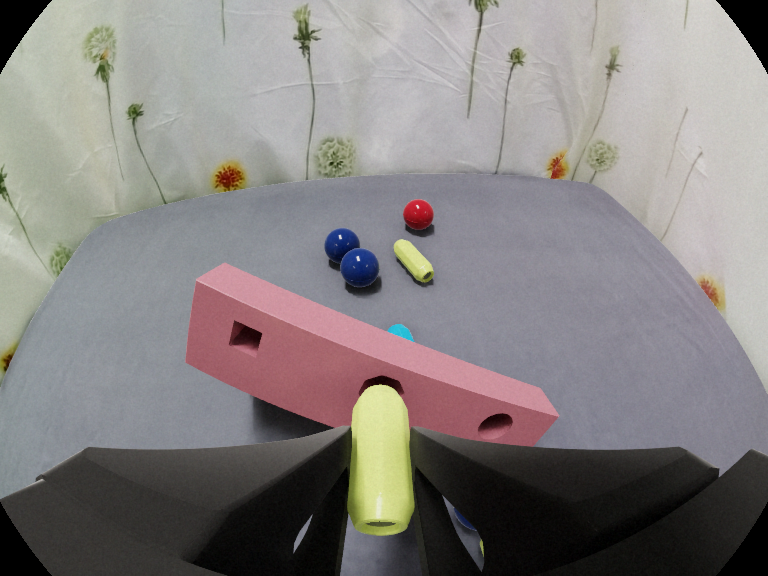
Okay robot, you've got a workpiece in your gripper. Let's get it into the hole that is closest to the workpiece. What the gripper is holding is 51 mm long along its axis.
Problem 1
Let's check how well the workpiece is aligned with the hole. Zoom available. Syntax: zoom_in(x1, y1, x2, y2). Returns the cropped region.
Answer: zoom_in(230, 240, 550, 560)
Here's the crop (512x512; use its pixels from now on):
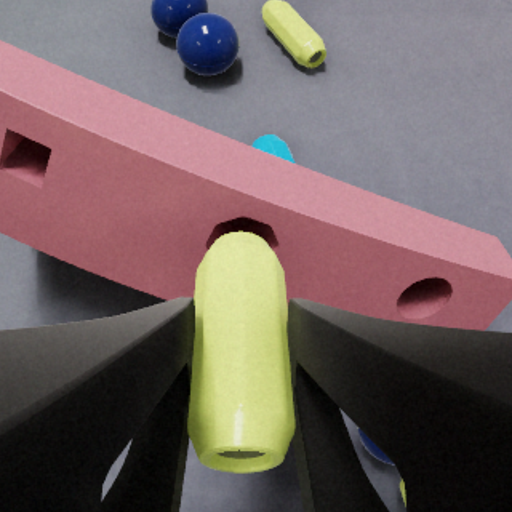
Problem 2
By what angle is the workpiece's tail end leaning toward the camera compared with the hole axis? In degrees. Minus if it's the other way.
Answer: -5
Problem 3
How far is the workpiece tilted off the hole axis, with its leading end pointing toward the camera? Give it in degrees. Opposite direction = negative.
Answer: 5
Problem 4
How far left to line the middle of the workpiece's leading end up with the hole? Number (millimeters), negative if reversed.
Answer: -1
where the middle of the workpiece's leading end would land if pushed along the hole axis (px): (240, 213)
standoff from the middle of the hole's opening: 16 mm
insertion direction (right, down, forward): [-0.01, -0.33, 0.94]
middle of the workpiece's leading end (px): (240, 252)
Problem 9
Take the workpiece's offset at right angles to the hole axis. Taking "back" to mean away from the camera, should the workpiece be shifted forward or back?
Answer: back
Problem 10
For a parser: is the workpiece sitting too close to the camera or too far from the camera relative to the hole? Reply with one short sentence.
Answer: It is too close to the camera.
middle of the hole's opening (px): (242, 246)
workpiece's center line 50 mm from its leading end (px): (241, 454)
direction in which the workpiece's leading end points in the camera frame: [-0.01, -0.40, 0.91]
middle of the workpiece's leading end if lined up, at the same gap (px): (242, 285)
